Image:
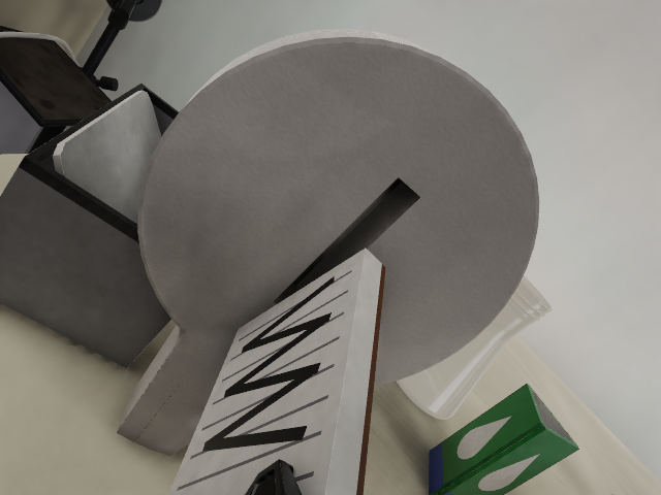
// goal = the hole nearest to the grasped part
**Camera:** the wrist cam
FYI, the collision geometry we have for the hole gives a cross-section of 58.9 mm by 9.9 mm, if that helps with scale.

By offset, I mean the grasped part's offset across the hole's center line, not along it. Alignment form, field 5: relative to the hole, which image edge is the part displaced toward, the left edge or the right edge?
Left edge
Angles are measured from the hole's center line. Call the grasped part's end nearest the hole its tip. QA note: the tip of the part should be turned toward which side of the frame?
Left
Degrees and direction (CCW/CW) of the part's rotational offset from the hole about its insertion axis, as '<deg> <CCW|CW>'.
4.6 CW
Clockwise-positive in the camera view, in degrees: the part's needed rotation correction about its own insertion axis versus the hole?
-4.6°
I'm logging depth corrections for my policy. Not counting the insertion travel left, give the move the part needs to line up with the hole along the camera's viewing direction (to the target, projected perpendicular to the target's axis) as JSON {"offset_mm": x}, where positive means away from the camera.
{"offset_mm": -10.9}
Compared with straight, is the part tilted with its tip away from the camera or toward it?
It's tilted with its tip toward the camera.
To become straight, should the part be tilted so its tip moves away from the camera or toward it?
It should be tilted so its tip moves away from the camera.
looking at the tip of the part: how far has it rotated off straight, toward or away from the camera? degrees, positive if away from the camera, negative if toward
-6.2°
